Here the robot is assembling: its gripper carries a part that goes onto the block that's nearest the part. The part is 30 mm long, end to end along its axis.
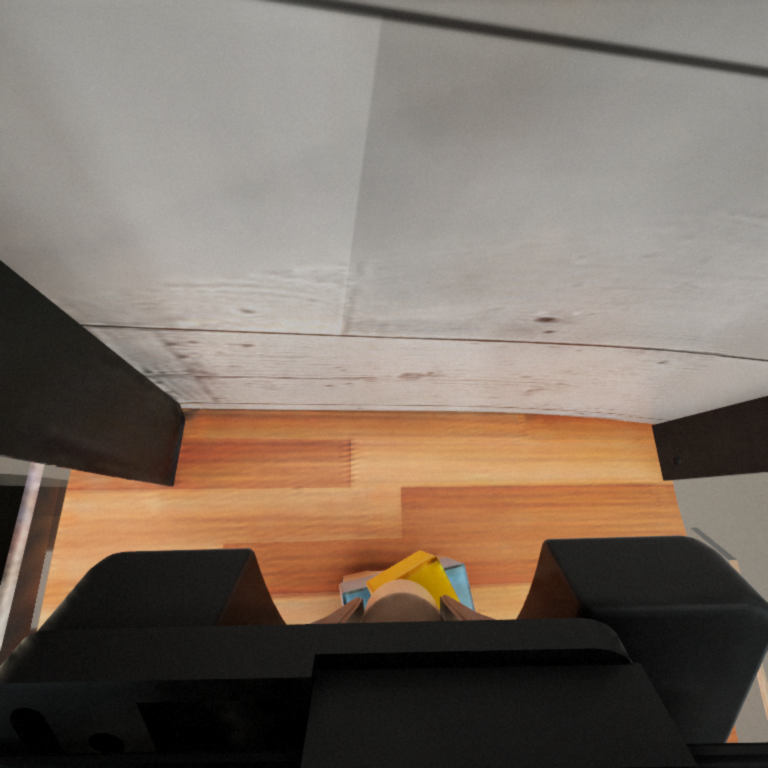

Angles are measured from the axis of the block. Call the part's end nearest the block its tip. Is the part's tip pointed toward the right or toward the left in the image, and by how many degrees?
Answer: Toward the right, 11.0°
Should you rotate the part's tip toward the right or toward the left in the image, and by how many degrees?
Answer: Toward the left, 11.0°
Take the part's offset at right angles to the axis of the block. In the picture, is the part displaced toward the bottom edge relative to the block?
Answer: Yes
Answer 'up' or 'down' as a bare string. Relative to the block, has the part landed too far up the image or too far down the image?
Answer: down
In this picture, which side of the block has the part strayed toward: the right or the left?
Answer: It has strayed toward the left.
